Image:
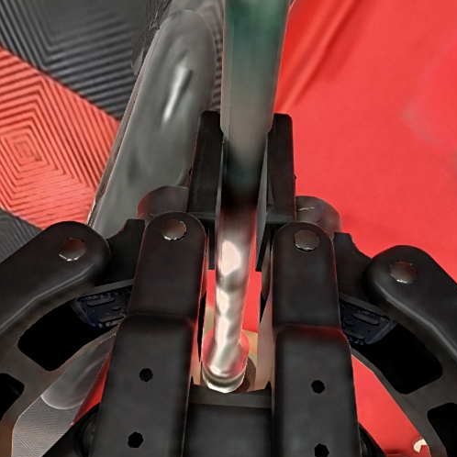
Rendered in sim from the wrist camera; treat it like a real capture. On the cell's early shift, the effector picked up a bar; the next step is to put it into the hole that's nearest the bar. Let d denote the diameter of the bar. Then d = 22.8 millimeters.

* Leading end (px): [223, 372]
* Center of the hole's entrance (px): [226, 376]
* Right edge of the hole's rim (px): [251, 372]
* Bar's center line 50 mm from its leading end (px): [228, 321]
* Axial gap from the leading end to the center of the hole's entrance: 4.2 mm
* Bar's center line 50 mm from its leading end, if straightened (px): [217, 334]
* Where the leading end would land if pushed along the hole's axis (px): [223, 375]
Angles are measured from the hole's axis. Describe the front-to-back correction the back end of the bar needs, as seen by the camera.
Leaning toward the camera
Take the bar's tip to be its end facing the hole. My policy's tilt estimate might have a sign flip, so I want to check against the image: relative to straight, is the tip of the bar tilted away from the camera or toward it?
The tip is tilted toward the camera.
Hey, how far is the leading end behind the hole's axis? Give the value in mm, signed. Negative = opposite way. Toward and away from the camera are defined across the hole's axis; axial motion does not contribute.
0.8
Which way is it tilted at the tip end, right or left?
left
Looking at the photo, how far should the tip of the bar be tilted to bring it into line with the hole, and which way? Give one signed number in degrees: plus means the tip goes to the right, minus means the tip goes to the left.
6°
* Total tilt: 9°
